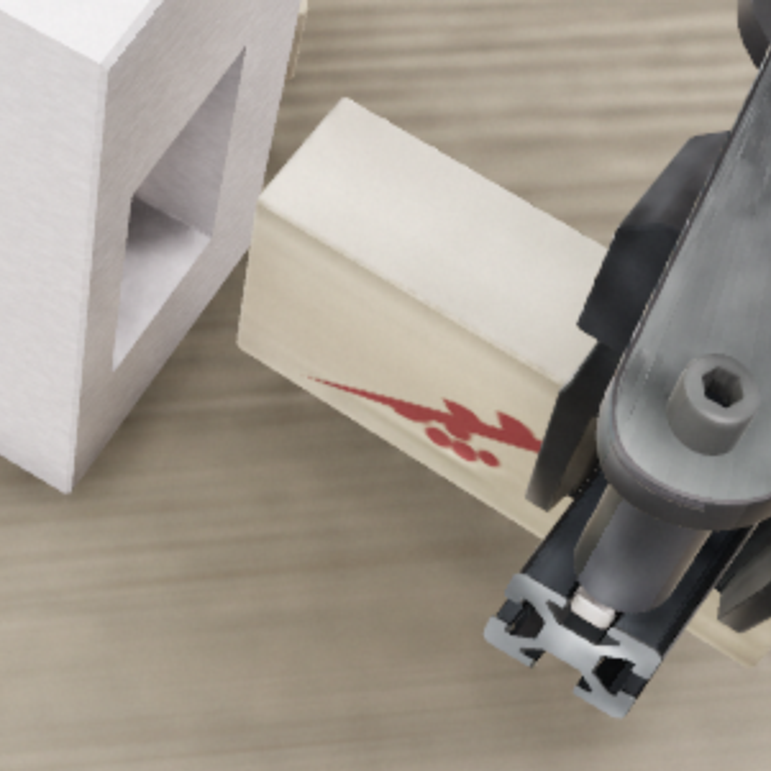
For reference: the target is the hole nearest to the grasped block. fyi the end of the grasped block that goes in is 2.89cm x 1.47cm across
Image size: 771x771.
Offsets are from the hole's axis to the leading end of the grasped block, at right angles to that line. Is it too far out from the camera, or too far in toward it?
Too far out from the camera, 6 mm.
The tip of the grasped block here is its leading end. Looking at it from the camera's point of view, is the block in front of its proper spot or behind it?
behind
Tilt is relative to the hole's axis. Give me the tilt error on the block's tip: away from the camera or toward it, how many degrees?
Away from the camera, 3°
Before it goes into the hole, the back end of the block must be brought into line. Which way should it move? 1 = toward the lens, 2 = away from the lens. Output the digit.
2
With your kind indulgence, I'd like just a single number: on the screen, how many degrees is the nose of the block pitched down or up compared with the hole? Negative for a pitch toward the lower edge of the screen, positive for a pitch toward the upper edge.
+2°
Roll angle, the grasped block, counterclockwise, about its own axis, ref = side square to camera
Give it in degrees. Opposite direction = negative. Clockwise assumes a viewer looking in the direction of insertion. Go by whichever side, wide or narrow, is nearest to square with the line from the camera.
-30
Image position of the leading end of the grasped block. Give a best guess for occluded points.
(285,226)
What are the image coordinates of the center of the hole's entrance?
(175,218)
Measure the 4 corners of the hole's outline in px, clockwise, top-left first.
(246,43), (211,238), (111,375), (131,195)
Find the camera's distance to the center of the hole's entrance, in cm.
22.1 cm
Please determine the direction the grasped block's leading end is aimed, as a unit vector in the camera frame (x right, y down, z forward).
[-0.79, -0.54, 0.29]
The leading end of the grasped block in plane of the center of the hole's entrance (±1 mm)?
No
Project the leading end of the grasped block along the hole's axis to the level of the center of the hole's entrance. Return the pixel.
(210,185)
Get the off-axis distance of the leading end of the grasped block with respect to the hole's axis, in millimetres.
8 mm
